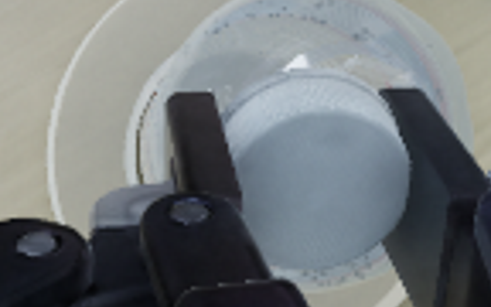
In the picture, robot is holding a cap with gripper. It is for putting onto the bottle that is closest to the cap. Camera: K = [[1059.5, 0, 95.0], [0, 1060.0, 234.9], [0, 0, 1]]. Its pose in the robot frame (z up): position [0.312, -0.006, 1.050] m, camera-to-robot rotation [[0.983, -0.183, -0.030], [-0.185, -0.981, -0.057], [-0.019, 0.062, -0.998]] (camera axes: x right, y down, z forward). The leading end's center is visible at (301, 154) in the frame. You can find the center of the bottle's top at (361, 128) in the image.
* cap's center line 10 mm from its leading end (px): (313, 187)
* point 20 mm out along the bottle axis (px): (394, 122)
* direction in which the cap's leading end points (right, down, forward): [-0.02, -0.53, 0.85]
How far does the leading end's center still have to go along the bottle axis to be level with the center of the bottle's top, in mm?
Hard to tell when looking along the axis: probably 10 to 29 mm. A look from the side would settle it.
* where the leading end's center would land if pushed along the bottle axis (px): (287, 155)
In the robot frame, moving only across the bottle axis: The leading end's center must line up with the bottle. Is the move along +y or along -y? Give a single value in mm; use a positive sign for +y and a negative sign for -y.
2.1
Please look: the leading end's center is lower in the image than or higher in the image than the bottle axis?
lower
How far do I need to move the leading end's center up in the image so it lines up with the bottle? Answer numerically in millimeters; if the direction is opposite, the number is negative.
4.4
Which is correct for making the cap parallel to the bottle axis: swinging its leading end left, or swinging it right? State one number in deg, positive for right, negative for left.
2
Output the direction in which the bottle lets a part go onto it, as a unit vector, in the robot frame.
[0.00, 0.00, -1.00]
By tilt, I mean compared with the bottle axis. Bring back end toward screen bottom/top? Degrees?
Toward screen top, 28°
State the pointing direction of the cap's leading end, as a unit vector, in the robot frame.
[0.06, 0.47, -0.88]
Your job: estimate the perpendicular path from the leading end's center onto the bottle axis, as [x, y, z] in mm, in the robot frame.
[12.6, 2.1, 0.0]
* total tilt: 28 degrees
